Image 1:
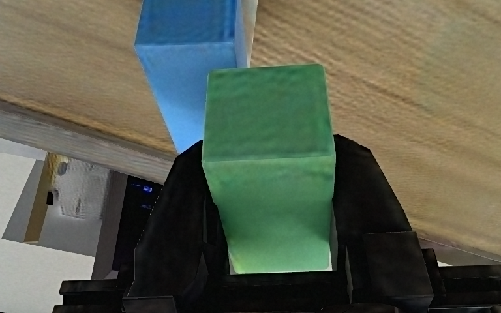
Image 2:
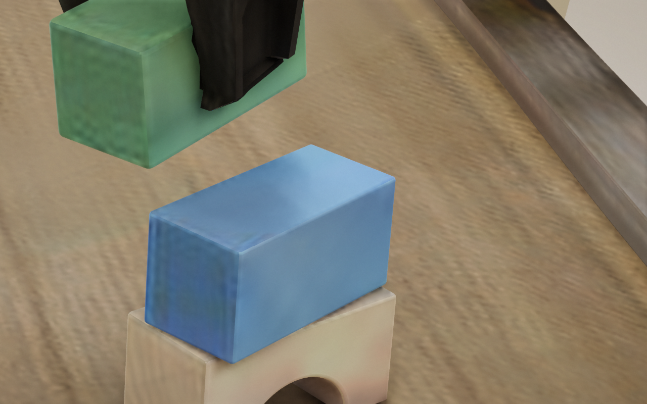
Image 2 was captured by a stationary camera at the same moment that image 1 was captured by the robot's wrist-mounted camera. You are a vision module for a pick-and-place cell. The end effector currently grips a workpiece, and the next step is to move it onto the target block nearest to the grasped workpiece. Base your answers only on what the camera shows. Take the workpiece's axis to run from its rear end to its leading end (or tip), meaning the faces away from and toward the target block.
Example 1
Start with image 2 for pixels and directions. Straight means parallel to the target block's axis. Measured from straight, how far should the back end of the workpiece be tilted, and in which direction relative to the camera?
4°, away from the camera
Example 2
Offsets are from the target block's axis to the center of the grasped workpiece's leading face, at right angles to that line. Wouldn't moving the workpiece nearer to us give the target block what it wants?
Yes
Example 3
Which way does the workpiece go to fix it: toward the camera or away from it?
Toward the camera, 10.4 mm.
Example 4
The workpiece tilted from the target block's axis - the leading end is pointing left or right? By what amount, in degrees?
6° right
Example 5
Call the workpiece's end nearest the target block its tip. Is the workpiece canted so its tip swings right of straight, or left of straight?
Right
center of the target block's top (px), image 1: [200, 107]
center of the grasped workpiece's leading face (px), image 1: [272, 137]
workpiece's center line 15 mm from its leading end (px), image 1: [274, 179]
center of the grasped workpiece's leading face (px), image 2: [185, 107]
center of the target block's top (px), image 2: [275, 194]
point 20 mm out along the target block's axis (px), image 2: [280, 115]
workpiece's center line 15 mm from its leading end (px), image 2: [181, 49]
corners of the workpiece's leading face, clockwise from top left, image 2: [54, 137], [217, 47], [311, 77], [150, 172]
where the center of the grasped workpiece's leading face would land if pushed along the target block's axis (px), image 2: [181, 169]
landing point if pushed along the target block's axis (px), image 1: [272, 94]
